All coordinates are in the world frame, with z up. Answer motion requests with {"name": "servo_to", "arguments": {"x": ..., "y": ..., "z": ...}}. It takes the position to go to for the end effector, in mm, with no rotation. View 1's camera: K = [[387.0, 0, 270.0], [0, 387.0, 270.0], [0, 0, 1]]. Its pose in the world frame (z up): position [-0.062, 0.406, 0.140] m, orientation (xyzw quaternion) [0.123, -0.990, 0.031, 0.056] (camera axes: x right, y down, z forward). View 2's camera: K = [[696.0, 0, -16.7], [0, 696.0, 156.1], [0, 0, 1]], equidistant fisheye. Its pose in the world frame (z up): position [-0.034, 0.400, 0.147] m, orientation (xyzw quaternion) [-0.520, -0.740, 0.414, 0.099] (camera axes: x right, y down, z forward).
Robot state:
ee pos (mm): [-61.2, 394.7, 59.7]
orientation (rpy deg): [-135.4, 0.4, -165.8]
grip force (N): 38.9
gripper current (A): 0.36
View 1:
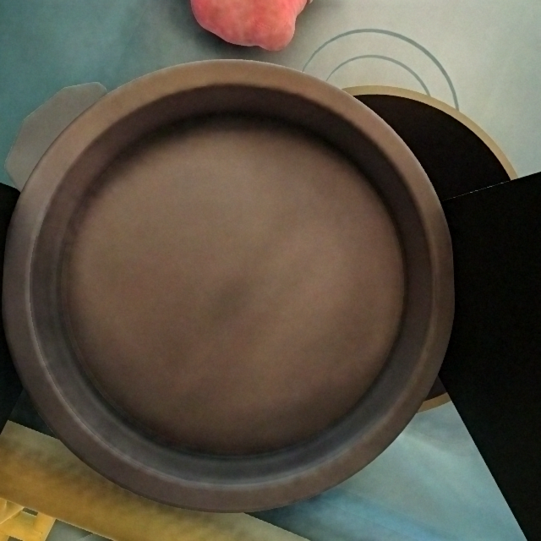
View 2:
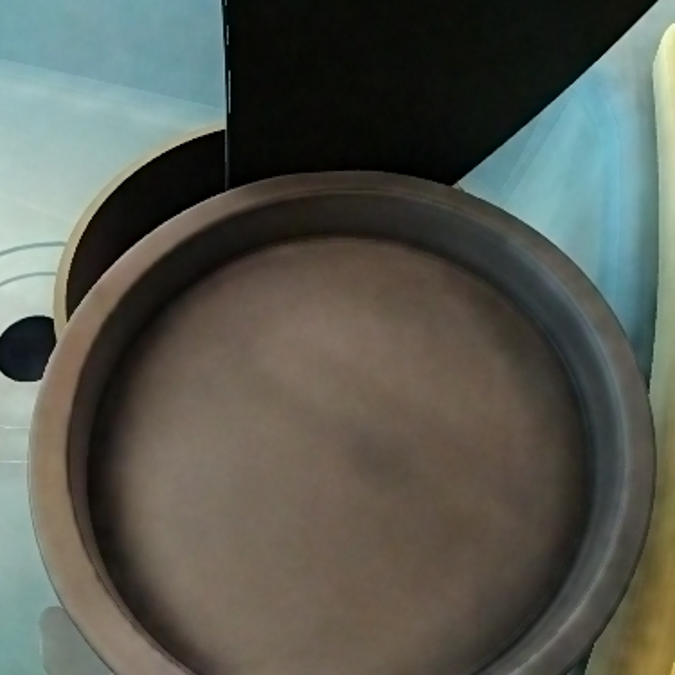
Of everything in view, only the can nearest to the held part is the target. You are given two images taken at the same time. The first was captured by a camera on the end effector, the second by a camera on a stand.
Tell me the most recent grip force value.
38.9 N
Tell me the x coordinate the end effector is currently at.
-61.2 mm
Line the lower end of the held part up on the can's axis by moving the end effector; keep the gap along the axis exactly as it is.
{"name": "servo_to", "arguments": {"x": -85.6, "y": 381.5, "z": 59.7}}
